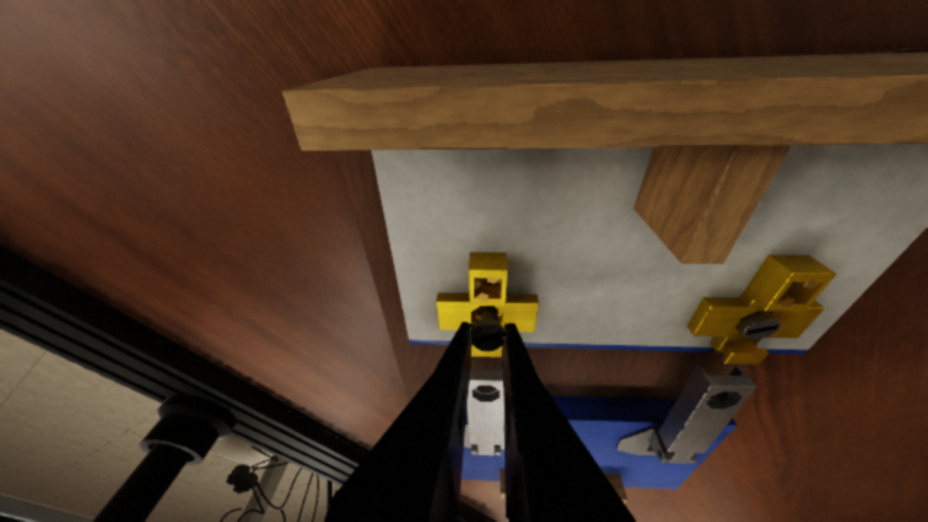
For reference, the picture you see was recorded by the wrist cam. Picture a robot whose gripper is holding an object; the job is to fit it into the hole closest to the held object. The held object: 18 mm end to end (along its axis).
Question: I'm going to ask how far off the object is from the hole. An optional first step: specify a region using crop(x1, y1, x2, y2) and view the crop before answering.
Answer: crop(410, 230, 560, 380)
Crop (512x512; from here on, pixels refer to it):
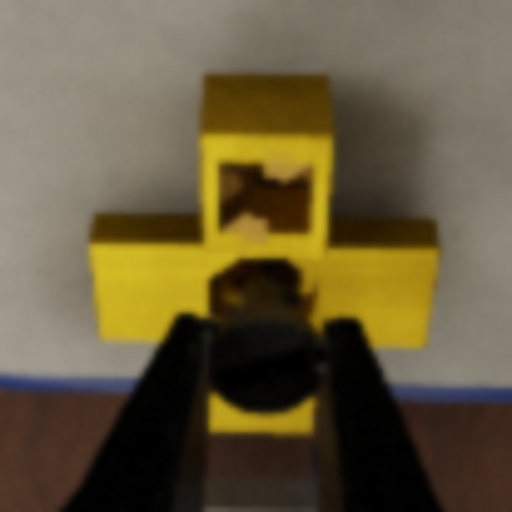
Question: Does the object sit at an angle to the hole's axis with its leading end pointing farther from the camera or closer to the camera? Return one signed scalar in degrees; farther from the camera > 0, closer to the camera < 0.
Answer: 14
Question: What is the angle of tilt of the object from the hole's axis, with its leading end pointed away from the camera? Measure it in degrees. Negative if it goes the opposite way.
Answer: 14
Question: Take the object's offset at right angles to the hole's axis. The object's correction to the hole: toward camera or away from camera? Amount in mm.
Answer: Away from camera, 1.9 mm.
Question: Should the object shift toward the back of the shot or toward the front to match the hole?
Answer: Toward the back
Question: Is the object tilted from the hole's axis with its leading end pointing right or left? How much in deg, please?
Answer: left, 1°
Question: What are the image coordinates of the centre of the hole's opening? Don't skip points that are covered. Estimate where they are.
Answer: [262, 297]
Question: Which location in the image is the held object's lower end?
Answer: [261, 290]
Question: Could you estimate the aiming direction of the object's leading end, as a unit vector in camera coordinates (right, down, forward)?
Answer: [0.05, -0.37, 0.93]
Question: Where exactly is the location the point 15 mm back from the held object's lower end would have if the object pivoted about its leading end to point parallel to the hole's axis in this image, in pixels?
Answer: [262, 374]
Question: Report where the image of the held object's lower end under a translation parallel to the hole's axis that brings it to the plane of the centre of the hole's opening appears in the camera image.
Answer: [261, 287]
